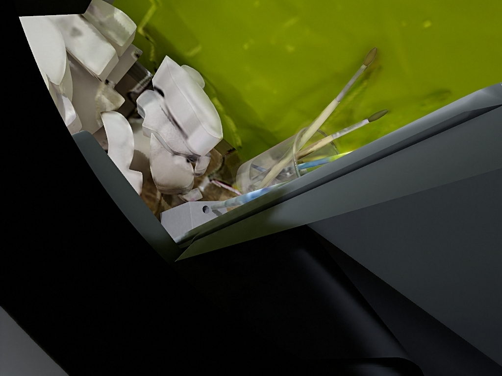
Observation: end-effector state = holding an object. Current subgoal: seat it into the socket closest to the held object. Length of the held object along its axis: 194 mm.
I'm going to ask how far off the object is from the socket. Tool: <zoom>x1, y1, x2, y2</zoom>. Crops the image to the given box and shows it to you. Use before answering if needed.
<zoom>170, 180, 270, 280</zoom>
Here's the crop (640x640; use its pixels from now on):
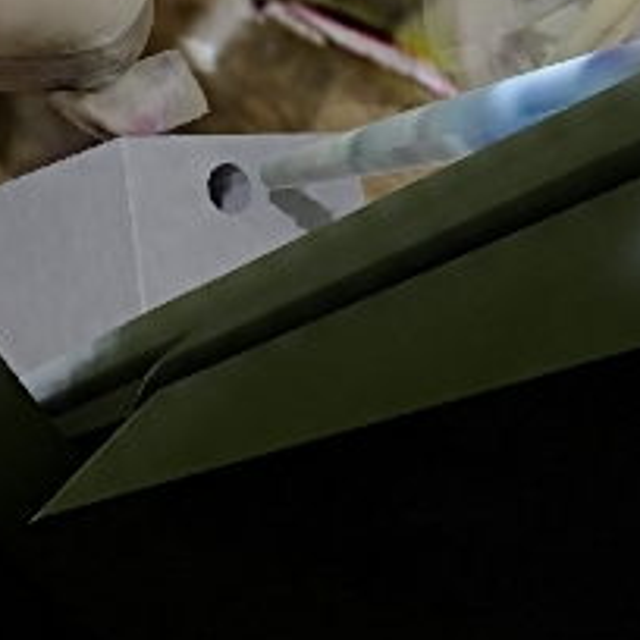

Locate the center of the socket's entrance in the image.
[229, 189]

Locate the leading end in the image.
[274, 174]

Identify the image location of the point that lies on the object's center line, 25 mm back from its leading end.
[354, 155]

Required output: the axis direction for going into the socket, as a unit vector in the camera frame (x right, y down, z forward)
[-0.66, 0.24, 0.71]

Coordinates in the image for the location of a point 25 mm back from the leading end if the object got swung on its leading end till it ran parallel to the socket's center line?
[408, 129]

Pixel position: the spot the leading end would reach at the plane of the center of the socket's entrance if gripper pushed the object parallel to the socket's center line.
[257, 180]

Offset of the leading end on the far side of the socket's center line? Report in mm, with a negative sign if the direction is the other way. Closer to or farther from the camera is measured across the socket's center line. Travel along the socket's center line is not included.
4.2

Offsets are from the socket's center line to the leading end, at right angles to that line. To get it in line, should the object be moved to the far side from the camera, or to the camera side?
To the camera side, 4.2 mm.

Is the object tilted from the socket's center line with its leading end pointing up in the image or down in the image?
up

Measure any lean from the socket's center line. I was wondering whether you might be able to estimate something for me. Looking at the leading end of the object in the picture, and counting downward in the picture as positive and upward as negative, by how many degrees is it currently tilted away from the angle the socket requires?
-2°

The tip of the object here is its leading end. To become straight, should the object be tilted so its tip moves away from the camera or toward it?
It should be tilted so its tip moves toward the camera.

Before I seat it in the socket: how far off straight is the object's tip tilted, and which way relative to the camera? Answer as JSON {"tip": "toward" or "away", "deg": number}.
{"tip": "away", "deg": 17}

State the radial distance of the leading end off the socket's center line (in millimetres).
4.2
